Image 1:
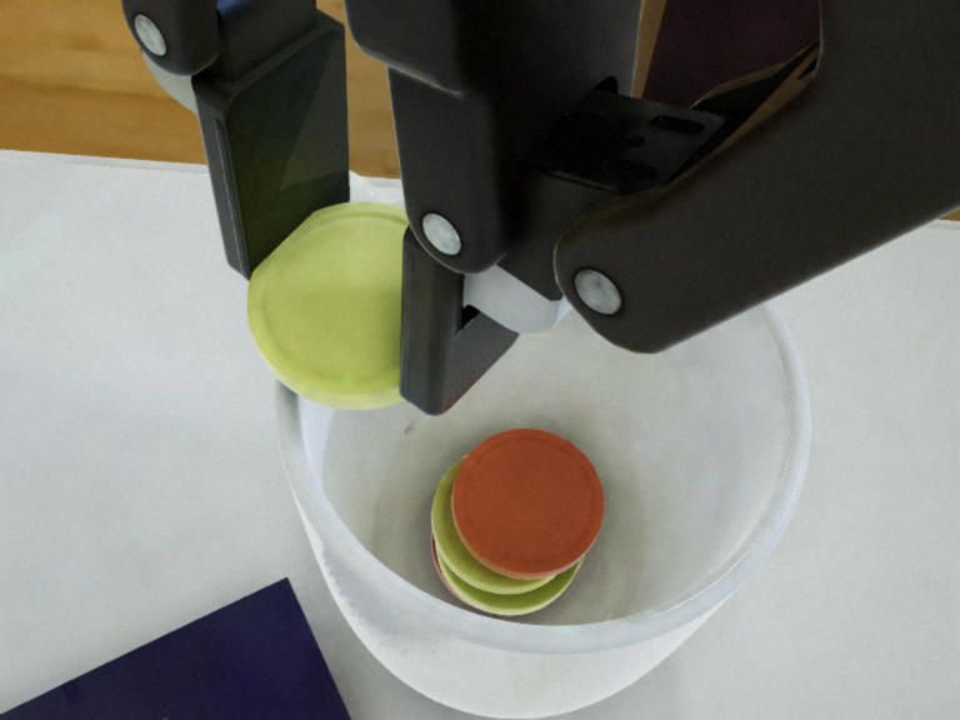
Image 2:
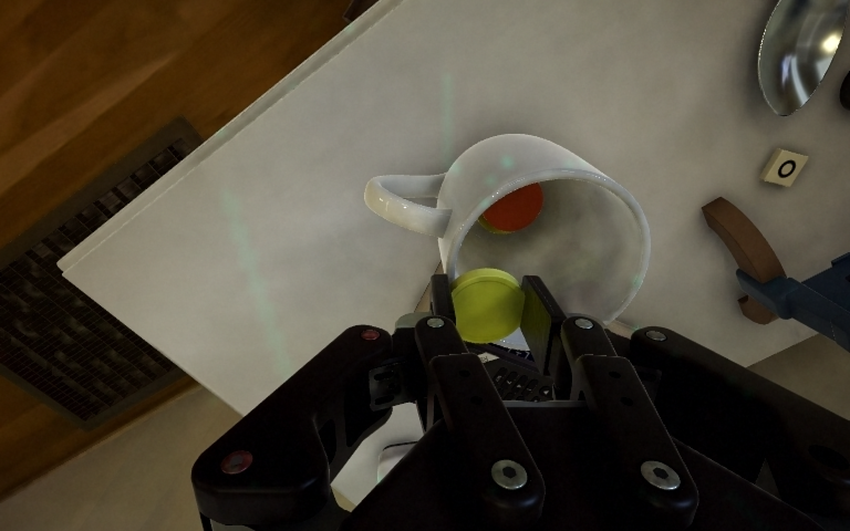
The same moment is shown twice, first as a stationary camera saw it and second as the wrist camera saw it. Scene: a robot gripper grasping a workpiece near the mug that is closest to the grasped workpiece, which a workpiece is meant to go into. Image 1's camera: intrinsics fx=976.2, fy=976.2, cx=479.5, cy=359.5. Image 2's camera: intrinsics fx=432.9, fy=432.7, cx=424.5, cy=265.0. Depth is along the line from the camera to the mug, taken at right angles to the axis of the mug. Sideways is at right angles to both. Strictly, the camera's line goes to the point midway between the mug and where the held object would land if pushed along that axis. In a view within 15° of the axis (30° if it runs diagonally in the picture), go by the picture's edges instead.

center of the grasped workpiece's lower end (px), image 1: (363, 311)
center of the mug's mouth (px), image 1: (544, 378)
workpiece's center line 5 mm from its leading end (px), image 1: (359, 294)
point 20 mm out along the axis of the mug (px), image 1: (560, 311)
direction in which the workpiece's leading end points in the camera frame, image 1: [0.01, 0.44, 0.90]
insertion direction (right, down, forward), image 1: [-0.05, 0.47, 0.88]
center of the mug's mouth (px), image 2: (548, 270)
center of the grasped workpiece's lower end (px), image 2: (482, 302)
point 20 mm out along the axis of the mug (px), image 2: (565, 297)
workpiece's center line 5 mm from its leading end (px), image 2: (484, 310)
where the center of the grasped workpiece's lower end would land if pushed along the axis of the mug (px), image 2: (480, 295)
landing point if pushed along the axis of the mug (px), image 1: (365, 329)
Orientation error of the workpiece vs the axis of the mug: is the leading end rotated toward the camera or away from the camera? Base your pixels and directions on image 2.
toward
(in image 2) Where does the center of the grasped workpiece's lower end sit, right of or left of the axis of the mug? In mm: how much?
28.8 mm left
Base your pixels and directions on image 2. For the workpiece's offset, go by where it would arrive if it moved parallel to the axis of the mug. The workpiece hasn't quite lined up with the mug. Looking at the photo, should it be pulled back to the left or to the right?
It should be pulled back to the right.
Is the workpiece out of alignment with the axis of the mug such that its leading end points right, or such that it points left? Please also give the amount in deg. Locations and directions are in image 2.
2.7 deg right
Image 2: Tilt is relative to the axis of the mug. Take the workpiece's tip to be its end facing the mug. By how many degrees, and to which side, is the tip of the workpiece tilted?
2.7° to the right
